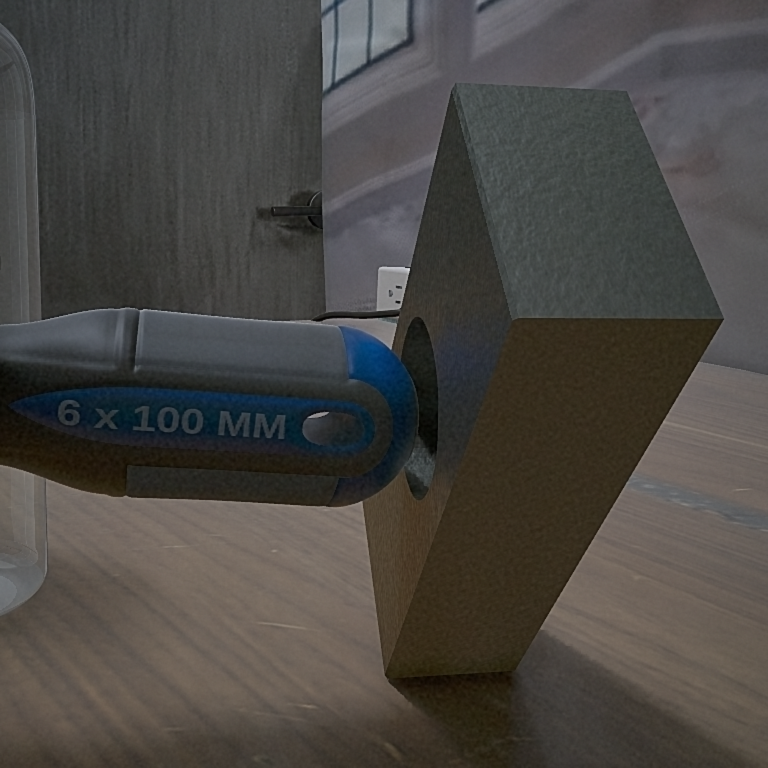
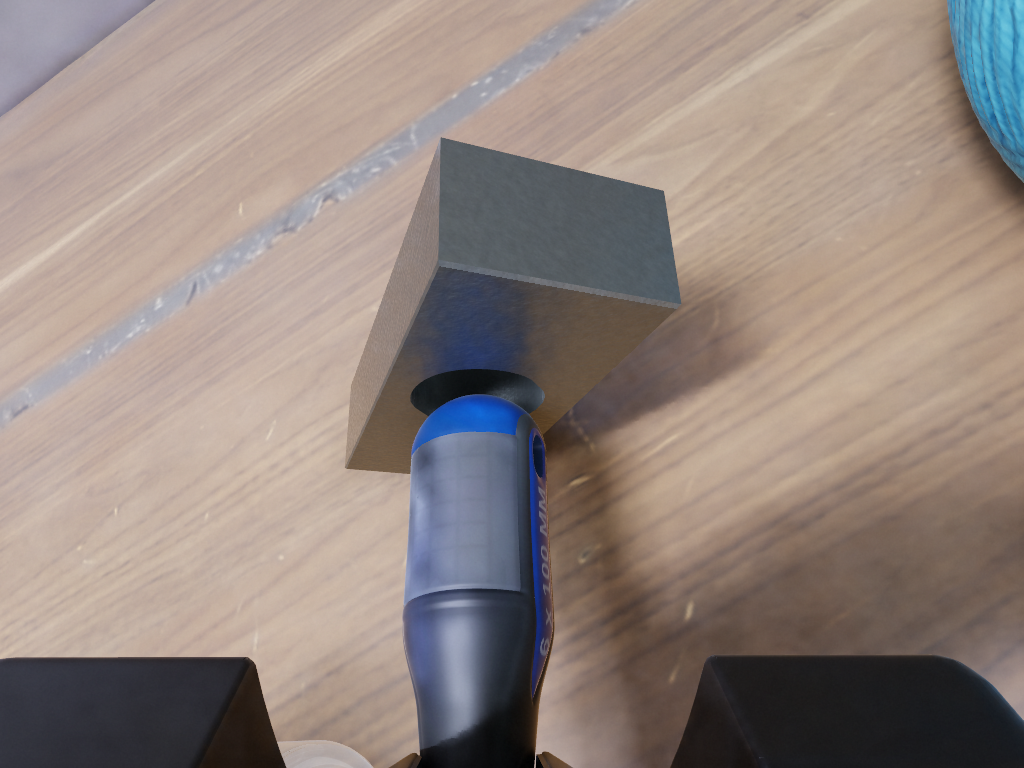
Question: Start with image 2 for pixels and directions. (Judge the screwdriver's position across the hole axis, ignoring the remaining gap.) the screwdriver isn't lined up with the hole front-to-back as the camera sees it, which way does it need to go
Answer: forward, toward the camera

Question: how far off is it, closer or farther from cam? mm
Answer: farther, 3 mm

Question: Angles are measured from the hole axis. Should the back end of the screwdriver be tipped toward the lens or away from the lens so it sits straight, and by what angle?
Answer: Away from the lens, 5°
